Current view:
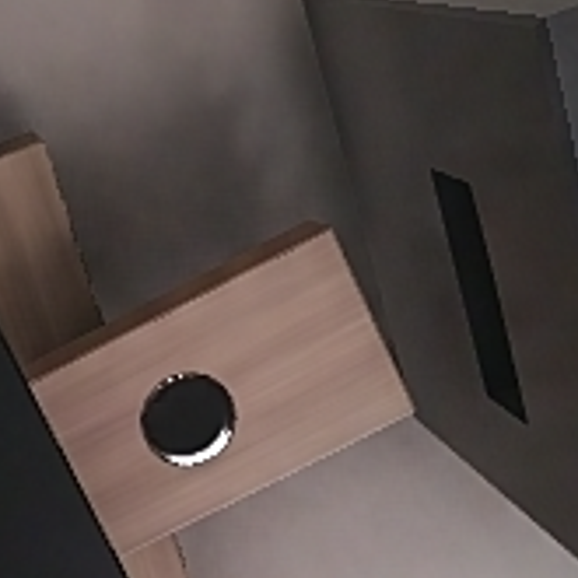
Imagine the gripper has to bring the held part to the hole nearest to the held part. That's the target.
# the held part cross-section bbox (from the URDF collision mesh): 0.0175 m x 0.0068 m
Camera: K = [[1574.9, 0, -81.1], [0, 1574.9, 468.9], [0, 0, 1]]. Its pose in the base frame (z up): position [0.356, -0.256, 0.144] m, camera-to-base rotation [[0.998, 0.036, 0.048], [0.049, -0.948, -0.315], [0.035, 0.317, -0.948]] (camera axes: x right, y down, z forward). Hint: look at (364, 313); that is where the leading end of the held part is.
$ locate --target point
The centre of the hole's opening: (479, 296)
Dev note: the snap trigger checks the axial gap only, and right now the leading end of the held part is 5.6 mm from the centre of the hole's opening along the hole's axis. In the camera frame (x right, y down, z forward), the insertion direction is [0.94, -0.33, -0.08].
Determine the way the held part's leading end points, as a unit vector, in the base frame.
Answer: [0.86, 0.51, -0.02]
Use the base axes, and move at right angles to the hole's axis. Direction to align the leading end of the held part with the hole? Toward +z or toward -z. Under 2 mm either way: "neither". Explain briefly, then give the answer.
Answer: Move toward the bottom of the picture ≈ 1.8 mm, along [0.36, -0.88, 0.32]
Move further from the camera ≈ -12.9 mm, along [0.12, -0.29, -0.95]
z: 1.8 × 0.32 + -12.9 × -0.95 = 12.8 mm
=> +z
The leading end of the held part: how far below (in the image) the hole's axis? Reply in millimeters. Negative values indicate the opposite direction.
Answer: -1.8
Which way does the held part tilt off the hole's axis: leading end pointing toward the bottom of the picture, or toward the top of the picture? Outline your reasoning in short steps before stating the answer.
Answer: Leading end at (364, 313)
20 mm back along its center line: (149, 422)
If it were straight, that would be at (137, 393)
The difference has a component of 31.6 px toward the bottom of the picture
At about 11.78 px/mm, that's 31.6 / 11.78 = 2.7 mm
Its back end leans asin(2.7 / 20) = 8° that way, so its leading end points toward the top of the picture
=> Up
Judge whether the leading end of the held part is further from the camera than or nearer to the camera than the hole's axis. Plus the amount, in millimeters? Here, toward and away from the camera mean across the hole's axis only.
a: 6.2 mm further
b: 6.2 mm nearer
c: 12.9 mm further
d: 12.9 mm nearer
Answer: c
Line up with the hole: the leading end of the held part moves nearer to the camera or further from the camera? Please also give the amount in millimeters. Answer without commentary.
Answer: Nearer, 12.9 mm
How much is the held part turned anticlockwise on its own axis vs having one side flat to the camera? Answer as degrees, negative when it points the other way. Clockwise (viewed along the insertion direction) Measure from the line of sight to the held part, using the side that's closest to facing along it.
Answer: -16
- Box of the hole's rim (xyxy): [430, 167, 530, 427]
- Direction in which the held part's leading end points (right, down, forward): [0.89, -0.45, -0.10]
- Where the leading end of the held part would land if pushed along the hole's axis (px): (429, 290)
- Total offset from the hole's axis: 13.0 mm
